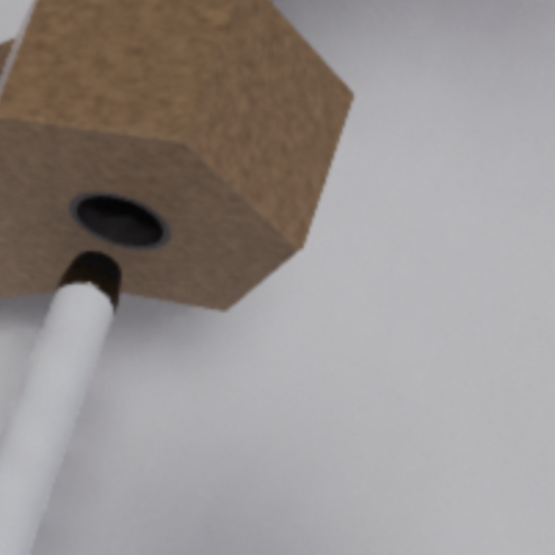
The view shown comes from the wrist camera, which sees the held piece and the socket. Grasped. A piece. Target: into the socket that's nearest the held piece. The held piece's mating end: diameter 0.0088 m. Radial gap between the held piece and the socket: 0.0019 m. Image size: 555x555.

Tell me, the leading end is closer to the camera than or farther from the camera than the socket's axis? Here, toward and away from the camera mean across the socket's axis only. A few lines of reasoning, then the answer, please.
Leading end at [100, 260], socket at [119, 221]
Gap along the axis ≈ 5.0 mm
Pushed straight in, it lands at [111, 229]
Its miss has a component of 10.3 px farther from the camera
Scale that way ≈ 3.3 px/mm
Offset = 10.3 / 3.3 = 3.1 mm
Answer: farther
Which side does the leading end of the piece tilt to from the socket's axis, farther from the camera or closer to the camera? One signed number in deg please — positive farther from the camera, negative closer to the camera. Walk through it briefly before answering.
If it were straight, the piece would be seen about 65° from end-on
It's seen about 46° from end-on
Its tail end leans 65 - 46 = 19° closer to the camera, so its leading end points farther from the camera
Answer: +19
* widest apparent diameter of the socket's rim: 90 px
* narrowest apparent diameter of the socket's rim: 42 px
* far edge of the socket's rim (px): [112, 241]
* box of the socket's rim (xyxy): [77, 196, 163, 245]
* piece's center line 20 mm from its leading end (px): [61, 364]
